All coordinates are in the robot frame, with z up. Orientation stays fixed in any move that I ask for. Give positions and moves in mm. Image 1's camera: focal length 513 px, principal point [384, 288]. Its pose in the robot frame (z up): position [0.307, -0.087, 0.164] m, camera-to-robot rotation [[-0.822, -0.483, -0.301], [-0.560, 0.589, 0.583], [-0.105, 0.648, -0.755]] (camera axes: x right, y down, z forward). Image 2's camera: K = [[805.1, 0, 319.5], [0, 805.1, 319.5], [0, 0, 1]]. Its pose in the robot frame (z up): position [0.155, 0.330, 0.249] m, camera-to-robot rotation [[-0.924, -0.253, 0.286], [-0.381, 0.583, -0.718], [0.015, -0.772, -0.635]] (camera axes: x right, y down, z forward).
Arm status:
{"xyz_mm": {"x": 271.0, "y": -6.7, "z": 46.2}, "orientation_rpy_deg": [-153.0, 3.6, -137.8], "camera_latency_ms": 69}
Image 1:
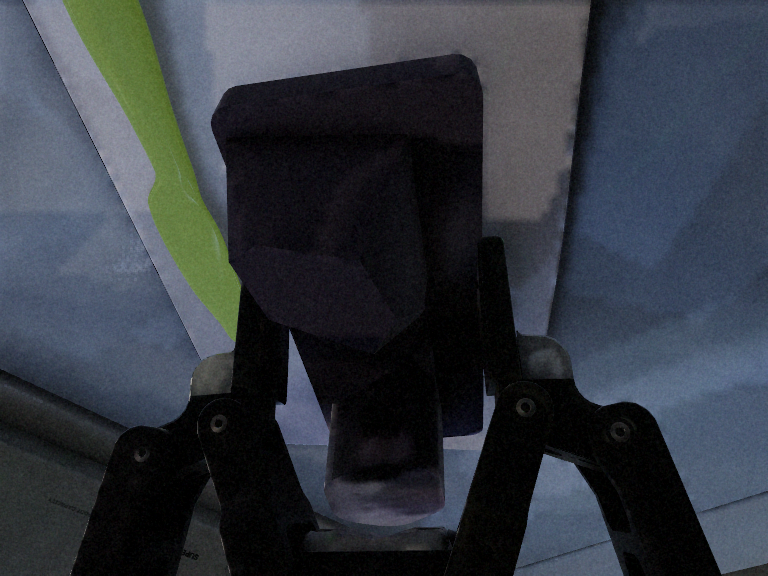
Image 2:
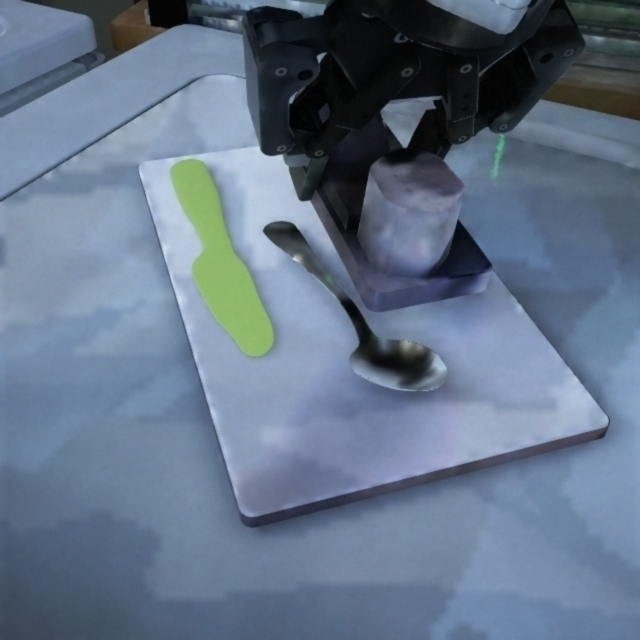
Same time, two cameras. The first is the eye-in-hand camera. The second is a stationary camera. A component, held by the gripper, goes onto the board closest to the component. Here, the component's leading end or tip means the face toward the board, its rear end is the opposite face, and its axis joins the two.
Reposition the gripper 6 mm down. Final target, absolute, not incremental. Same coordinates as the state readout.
{"x": 271.0, "y": -6.7, "z": 40.2}
